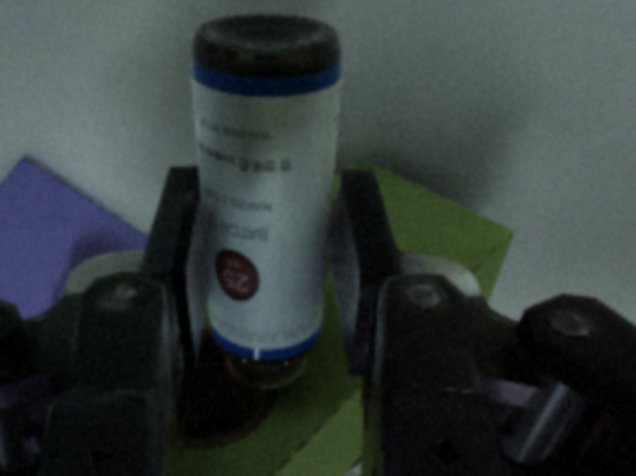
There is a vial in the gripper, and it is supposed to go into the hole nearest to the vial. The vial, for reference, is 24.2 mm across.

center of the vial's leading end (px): (266,359)
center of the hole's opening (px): (204,383)
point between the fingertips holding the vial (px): (266,208)
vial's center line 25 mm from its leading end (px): (266,269)
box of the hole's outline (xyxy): [141, 336, 266, 438]
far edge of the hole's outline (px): (202,336)
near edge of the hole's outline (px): (207,437)
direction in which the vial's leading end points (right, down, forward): [-0.01, 0.78, 0.63]
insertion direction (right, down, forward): [0.00, 0.67, 0.74]
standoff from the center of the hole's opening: 5 mm
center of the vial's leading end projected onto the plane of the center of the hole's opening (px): (266,372)
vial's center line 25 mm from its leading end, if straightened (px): (264,281)
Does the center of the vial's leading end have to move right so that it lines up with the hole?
no
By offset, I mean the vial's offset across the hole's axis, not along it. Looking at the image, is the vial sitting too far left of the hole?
No
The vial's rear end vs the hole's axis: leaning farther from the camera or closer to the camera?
farther
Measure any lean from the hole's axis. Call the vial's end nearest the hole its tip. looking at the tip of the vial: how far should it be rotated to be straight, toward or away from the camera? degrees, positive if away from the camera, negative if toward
+9°
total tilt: 9°
